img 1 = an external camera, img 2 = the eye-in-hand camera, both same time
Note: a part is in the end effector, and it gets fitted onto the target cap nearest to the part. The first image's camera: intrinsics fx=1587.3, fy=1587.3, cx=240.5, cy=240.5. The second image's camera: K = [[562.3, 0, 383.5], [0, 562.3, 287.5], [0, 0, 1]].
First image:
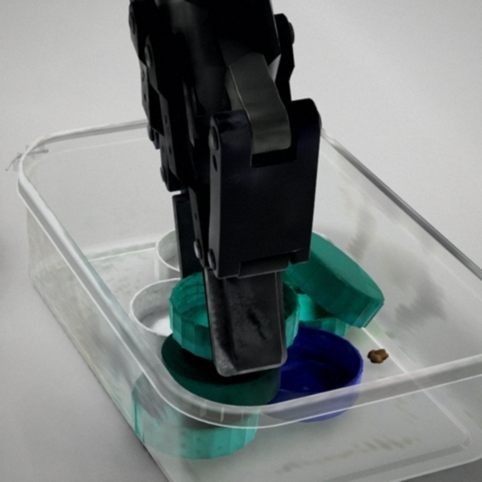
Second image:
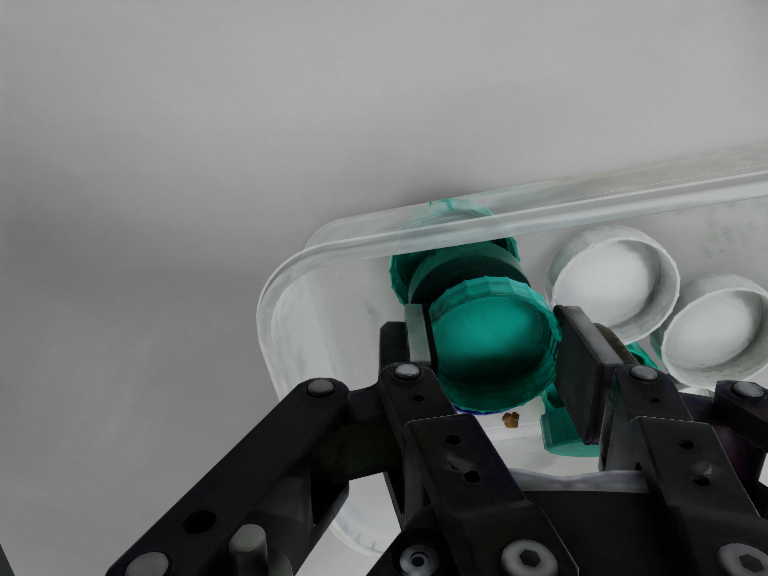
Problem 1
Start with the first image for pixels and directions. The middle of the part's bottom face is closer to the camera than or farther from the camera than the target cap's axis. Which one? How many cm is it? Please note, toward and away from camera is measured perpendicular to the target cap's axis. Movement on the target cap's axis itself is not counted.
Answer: Farther, 0.51 cm
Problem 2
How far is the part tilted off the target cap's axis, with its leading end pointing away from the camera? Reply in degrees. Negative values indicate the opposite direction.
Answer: -0.7
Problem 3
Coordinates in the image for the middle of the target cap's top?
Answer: [221, 351]
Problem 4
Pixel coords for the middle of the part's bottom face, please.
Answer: [233, 331]
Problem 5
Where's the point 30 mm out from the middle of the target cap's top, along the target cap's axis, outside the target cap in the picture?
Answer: [224, 267]
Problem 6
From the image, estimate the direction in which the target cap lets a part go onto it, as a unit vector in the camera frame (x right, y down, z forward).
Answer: [-0.04, 0.88, 0.48]
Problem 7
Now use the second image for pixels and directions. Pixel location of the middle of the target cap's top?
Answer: [472, 312]
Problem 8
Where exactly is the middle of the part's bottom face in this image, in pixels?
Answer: [485, 333]
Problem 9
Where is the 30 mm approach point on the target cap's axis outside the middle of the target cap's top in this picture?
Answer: [486, 372]
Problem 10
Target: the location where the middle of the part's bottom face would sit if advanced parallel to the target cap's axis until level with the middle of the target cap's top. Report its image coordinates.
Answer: [484, 326]
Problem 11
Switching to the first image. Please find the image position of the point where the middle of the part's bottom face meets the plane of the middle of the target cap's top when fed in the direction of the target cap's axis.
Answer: [233, 342]
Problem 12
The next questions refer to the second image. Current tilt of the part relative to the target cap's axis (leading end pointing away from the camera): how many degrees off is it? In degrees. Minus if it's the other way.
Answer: -0.6
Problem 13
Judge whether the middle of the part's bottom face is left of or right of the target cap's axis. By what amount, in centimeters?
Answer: Right, 0.25 cm
